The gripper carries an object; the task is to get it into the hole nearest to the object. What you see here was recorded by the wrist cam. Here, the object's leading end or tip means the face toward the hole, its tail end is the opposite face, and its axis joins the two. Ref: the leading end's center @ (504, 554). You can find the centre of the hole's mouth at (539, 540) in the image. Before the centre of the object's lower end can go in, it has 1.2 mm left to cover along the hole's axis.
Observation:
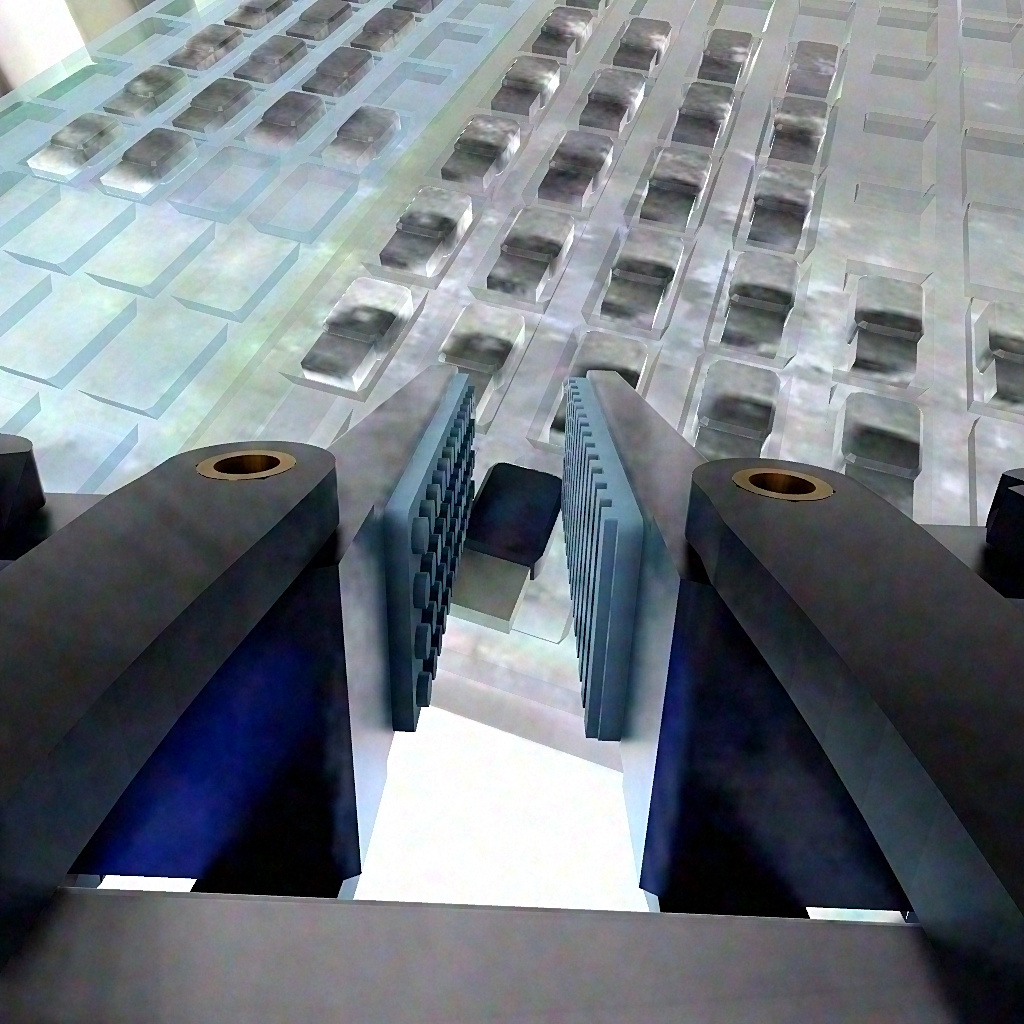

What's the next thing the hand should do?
Tilt the object's tail end 2° nearer to the camera, pivoting on its leading end. Move the object 6.0 mm to the right and 3.6 mm further from the camera. Then guide it straight in.

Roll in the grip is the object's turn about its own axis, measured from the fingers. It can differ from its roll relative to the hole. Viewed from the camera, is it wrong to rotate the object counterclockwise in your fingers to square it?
No

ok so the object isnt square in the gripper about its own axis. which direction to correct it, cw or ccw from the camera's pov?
ccw

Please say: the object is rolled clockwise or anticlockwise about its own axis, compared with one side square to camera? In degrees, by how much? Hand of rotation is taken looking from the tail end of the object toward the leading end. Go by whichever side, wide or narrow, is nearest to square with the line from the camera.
Clockwise, 21°
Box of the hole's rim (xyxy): [450, 452, 618, 645]
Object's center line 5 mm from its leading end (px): (504, 537)
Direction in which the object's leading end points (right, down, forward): [0.00, 0.59, 0.81]
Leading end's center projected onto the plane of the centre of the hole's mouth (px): (504, 557)
